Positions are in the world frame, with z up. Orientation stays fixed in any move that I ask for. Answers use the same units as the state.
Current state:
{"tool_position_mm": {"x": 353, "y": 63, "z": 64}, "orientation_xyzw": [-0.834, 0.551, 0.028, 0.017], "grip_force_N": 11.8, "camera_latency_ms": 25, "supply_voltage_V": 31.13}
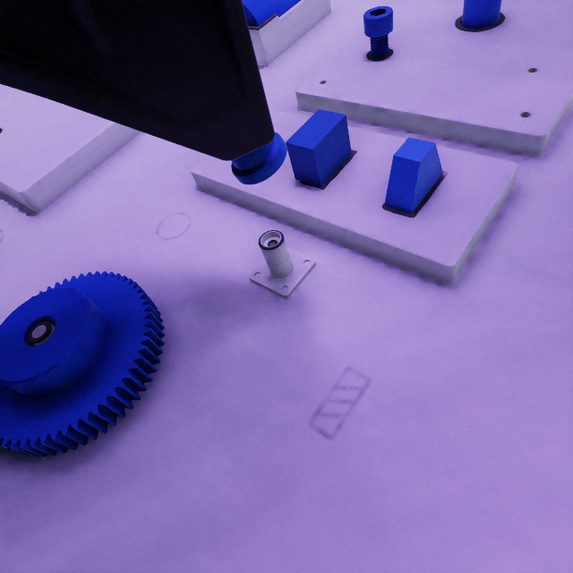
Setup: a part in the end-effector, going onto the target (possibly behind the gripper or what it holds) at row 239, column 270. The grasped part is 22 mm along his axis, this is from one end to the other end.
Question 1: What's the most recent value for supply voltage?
31.13 V
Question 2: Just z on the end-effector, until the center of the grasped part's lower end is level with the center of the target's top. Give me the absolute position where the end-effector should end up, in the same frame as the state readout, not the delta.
{"x": 353, "y": 63, "z": 33}
